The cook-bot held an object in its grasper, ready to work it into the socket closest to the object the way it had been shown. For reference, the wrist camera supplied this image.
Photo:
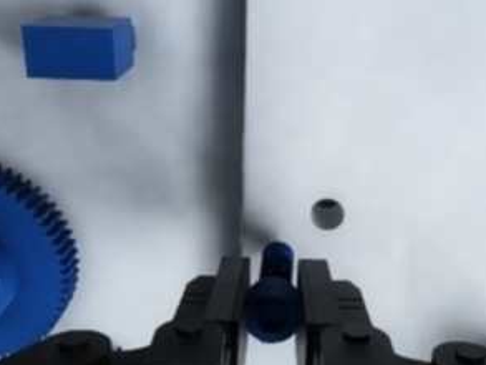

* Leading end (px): (278, 254)
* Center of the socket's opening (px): (326, 214)
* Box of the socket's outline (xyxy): [309, 199, 343, 229]
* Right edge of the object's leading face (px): (293, 255)
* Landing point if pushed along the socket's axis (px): (279, 244)
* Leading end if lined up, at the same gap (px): (327, 223)
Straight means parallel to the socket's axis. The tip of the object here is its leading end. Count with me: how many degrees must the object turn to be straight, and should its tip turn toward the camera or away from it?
2 degrees, away from the camera.
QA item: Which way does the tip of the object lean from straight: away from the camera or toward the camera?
The tip leans 2° toward the camera.
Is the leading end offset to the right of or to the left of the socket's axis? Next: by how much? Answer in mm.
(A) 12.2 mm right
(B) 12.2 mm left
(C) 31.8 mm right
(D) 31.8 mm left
B
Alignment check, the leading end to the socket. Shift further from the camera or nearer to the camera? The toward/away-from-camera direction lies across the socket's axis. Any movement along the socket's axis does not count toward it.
Nearer
